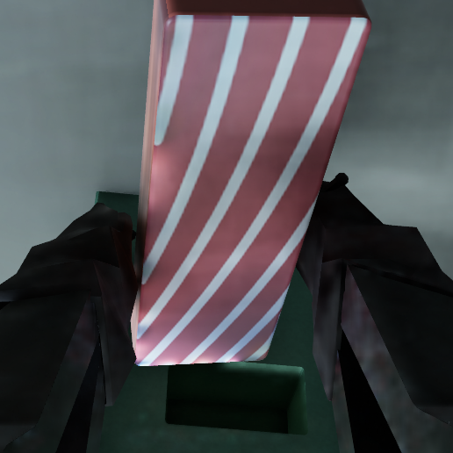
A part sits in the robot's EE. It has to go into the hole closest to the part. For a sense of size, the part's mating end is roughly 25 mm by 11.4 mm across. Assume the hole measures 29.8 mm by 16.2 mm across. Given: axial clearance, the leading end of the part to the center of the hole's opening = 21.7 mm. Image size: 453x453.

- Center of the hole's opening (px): x=236, y=394
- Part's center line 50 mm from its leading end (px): x=234, y=147
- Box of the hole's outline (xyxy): [164, 355, 308, 435]
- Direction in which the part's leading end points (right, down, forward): [-0.09, 0.64, 0.76]
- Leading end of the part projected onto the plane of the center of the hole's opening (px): x=185, y=394
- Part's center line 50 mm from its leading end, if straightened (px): x=235, y=150
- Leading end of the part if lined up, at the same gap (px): x=253, y=339
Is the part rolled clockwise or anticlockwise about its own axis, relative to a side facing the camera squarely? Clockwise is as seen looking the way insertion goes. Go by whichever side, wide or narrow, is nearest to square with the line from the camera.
Anticlockwise
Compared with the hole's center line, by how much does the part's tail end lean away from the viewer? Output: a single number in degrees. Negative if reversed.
1
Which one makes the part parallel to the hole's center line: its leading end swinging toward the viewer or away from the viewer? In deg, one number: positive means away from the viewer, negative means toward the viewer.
1
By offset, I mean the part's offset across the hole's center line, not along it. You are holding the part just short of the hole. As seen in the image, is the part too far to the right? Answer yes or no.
No
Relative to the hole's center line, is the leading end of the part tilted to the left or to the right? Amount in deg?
0°
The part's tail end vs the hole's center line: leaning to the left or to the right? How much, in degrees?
0°
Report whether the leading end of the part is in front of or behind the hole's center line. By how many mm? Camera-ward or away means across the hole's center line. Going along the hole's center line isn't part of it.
In front, 3 mm
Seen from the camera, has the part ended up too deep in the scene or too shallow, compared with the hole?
Too shallow
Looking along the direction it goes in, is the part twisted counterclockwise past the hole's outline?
Yes.
